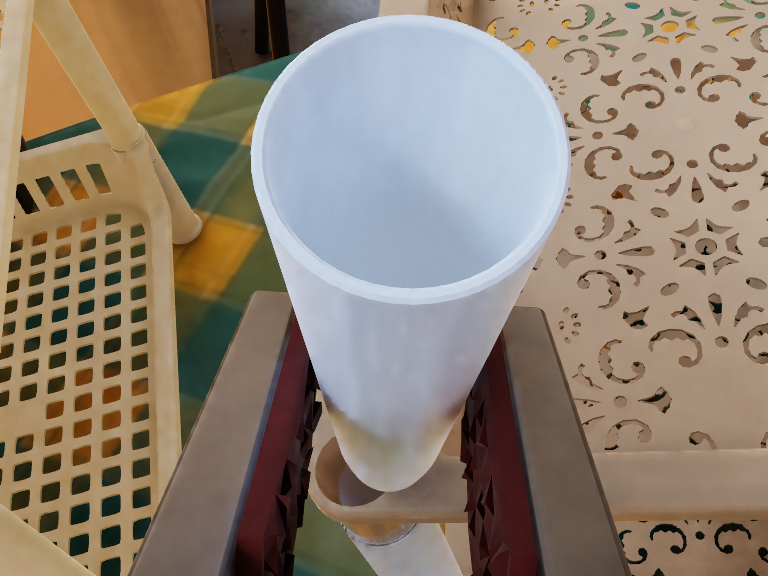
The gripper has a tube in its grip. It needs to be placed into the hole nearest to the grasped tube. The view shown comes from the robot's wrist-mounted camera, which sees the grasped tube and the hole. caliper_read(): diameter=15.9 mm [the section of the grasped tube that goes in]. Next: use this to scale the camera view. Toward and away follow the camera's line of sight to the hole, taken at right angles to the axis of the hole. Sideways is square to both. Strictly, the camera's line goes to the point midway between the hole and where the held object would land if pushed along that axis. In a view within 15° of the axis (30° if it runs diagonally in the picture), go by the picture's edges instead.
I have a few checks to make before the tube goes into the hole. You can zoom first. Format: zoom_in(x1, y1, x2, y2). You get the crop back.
zoom_in(190, 196, 570, 576)
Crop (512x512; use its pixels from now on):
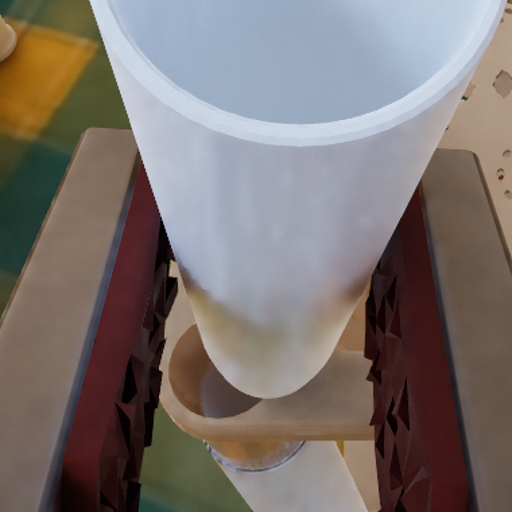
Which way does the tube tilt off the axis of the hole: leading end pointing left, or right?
left
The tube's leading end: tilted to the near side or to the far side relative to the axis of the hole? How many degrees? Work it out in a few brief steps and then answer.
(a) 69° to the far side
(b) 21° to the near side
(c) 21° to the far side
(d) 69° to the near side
If it were straight, the tube would be seen about 29° from end-on
It's seen about 8° from end-on
Its upper end leans 29 - 8 = 21° to the near side, so its leading end points to the far side
=> c
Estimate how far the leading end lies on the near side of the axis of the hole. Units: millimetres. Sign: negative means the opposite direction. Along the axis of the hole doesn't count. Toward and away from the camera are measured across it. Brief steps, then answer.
Leading end at (267, 341), hole at (224, 363)
Gap along the axis ≈ 7.5 mm
Pushed straight in, it lands at (279, 365)
Its miss has a component of 27.9 px to the near side
Scale that way ≈ 6.34 px/mm
Offset = 27.9 / 6.34 = 4.4 mm
=> +4.4
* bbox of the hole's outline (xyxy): [169, 311, 280, 418]
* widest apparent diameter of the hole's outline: 116 px
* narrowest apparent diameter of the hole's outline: 101 px
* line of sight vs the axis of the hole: 29°
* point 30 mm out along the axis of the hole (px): (165, 260)
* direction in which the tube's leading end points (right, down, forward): [-0.01, 0.31, 0.95]
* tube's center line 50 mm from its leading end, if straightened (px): (165, 131)
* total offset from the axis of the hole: 8.1 mm
